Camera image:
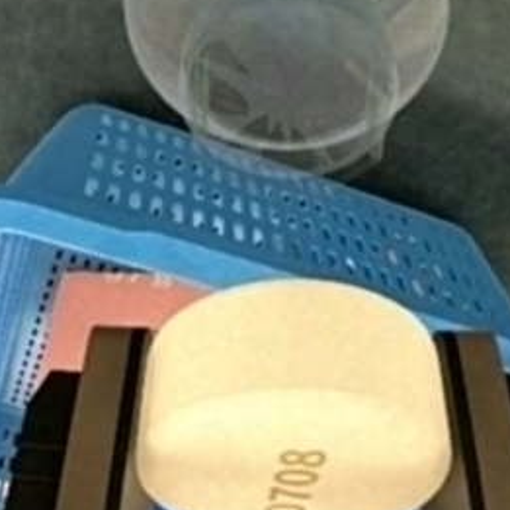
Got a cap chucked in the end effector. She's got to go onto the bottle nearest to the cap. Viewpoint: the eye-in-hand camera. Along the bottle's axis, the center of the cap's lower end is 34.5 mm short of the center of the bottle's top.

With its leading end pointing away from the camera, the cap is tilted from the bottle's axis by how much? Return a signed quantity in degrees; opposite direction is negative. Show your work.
Leading end at (292, 367)
10 mm back along its center line: (293, 437)
If it were straight, that would be at (292, 437)
The difference has a component of 0.1 px closer to the camera
At about 4.07 px/mm, that's 0.1 / 4.07 = 0.0 mm
Its rear end leans asin(0.0 / 10) = 0° that way
Answer: 0
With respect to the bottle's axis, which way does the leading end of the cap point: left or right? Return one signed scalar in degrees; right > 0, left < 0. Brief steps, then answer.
Leading end at (292, 367)
10 mm back along its center line: (293, 437)
If it were straight, that would be at (292, 437)
The difference has a component of 1.0 px right
At about 8.54 px/mm, that's 1.0 / 8.54 = 0.1 mm
Its rear end leans asin(0.1 / 10) = 1° that way, so its leading end points left
Answer: -1
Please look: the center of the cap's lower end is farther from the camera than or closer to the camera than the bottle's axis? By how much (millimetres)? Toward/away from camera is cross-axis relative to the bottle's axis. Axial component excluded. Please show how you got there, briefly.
Leading end at (292, 367), bottle at (289, 127)
Gap along the axis ≈ 34.5 mm
Pushed straight on, it lands at (290, 180)
Its miss has a component of 53.3 px farther from the camera
Scale that way ≈ 5.08 px/mm
Offset = 53.3 / 5.08 = 10.5 mm
Answer: 10.5 mm farther
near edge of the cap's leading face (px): (291, 272)
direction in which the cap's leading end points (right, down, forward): [0.03, -0.72, 0.69]
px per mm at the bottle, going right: 6.9
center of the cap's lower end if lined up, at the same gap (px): (291, 315)
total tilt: 1 deg
